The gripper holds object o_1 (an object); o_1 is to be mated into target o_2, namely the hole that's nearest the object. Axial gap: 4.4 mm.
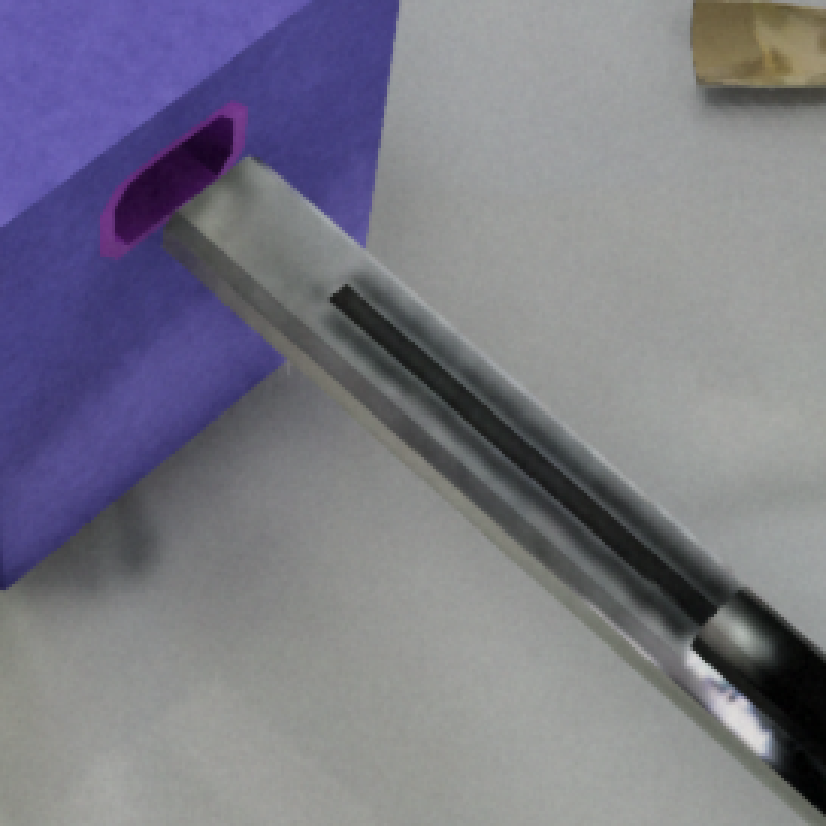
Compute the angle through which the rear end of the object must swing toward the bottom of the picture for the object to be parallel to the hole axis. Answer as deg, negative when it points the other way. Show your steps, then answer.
Leading end at (210,201)
50 mm back along its center line: (703,635)
If it were straight, that would be at (710,620)
The difference has a component of 16.8 px toward the bottom of the picture
At about 14.11 px/mm, that's 16.8 / 14.11 = 1.2 mm
Its rear end leans asin(1.2 / 50) = 1° that way, so its leading end points toward the top of the picture
=> -1

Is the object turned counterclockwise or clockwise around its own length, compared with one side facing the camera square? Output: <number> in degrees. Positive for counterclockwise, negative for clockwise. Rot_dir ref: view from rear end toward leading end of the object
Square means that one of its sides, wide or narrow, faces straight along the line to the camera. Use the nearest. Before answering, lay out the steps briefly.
Across its leading end, its midline runs from (162,237) to (256,166)
Square to the camera, that would run from (167,251) to (253,152)
So it's rolled about 29° clockwise
=> -29

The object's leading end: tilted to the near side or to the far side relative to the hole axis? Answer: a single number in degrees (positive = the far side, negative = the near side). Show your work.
Leading end at (210,201)
50 mm back along its center line: (703,635)
If it were straight, that would be at (710,620)
The difference has a component of 4.9 px to the far side
At about 2.38 px/mm, that's 4.9 / 2.38 = 2.1 mm
Its rear end leans asin(2.1 / 50) = 2° that way, so its leading end points to the near side
=> -2

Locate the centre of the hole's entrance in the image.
(174,179)

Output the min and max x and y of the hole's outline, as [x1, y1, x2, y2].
[113, 116, 234, 243]

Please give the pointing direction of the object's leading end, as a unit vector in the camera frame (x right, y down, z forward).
[-0.73, -0.64, 0.25]

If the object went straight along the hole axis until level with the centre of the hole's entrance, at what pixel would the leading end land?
(169,167)
